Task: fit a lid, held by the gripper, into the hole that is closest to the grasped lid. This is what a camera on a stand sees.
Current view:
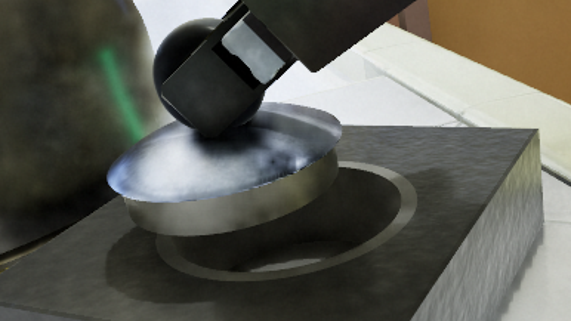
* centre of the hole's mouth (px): (286,212)
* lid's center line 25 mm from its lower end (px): (216,111)
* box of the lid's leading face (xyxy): [129, 143, 338, 235]
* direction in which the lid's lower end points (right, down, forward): [0.17, 0.89, 0.41]
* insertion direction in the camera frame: [0.15, 0.90, 0.41]
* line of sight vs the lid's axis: 68 deg
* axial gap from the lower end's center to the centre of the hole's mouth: 13 mm
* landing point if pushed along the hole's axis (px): (242,220)
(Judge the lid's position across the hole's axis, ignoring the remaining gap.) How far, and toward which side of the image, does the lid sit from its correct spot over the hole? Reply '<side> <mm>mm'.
left 15mm
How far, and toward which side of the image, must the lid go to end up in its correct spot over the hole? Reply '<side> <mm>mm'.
right 15mm
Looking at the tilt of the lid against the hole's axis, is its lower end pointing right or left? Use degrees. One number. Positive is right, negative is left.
1
